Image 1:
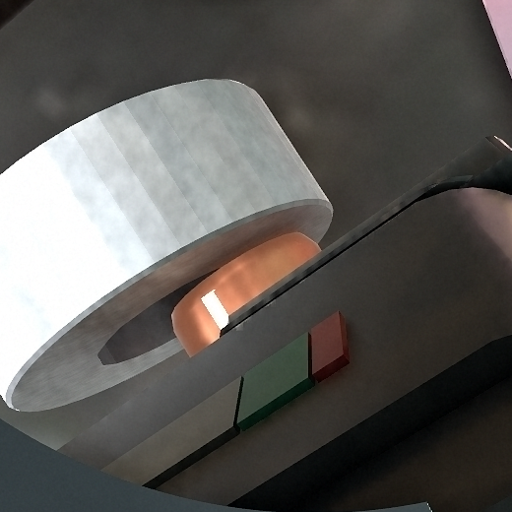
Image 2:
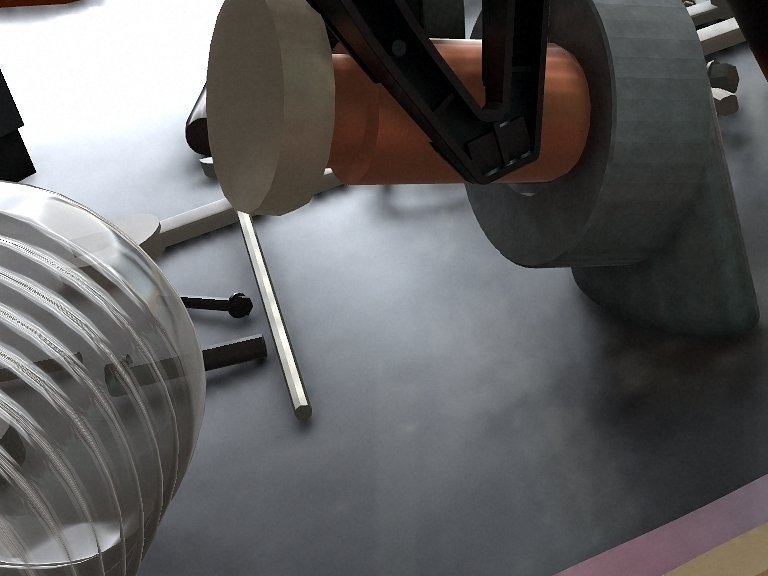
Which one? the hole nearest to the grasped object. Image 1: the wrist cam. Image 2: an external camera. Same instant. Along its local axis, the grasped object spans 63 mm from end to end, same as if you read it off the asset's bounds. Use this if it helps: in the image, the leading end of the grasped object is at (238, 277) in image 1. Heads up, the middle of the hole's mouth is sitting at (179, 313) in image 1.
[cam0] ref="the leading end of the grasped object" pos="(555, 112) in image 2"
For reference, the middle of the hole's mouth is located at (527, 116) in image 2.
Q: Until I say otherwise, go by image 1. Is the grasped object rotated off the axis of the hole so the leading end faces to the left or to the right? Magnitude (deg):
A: 0.3 degrees right
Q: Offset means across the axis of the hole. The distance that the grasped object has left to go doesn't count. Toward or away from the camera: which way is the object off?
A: Toward the camera
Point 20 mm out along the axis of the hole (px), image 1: (246, 418)
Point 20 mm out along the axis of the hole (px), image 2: (436, 115)
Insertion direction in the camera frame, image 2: [0.90, -0.04, 0.43]
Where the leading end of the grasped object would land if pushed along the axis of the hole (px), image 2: (560, 112)
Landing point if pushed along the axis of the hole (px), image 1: (234, 271)
